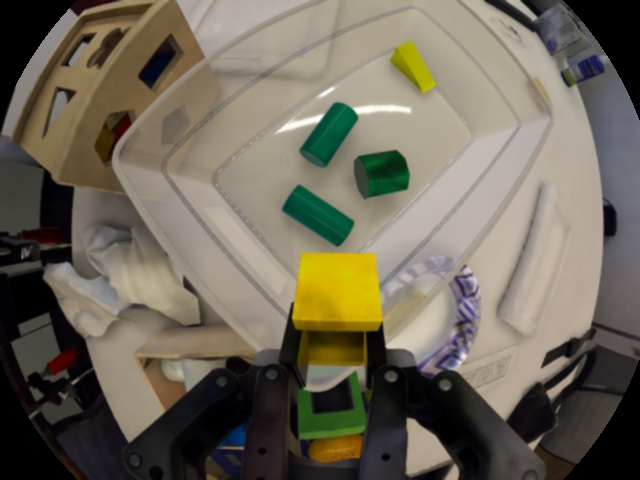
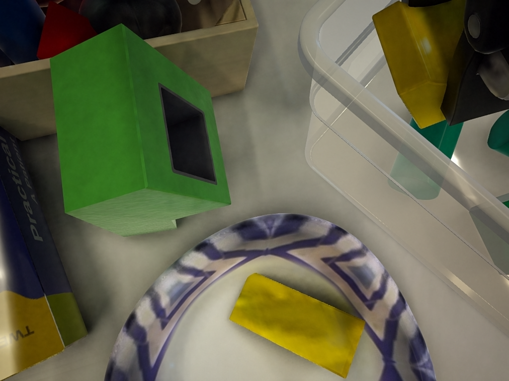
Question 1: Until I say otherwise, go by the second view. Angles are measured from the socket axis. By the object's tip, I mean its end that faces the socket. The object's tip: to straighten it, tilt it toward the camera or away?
Toward, by 10°.
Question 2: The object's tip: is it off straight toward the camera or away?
Away, by 10°.
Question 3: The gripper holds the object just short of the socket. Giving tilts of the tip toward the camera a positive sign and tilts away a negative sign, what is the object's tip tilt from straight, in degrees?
-10°
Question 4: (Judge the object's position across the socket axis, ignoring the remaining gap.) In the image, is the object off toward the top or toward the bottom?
Bottom
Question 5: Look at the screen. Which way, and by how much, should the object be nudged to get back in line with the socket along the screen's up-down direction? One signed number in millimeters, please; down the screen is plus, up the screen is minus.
-2.7 mm
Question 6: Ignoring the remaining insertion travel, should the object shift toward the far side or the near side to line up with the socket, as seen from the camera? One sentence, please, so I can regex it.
It should shift toward the near side.
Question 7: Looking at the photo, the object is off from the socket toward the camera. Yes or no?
No
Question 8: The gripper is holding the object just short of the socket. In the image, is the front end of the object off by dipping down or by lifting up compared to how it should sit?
down
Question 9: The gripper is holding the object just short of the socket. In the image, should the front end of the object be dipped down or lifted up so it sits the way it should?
up
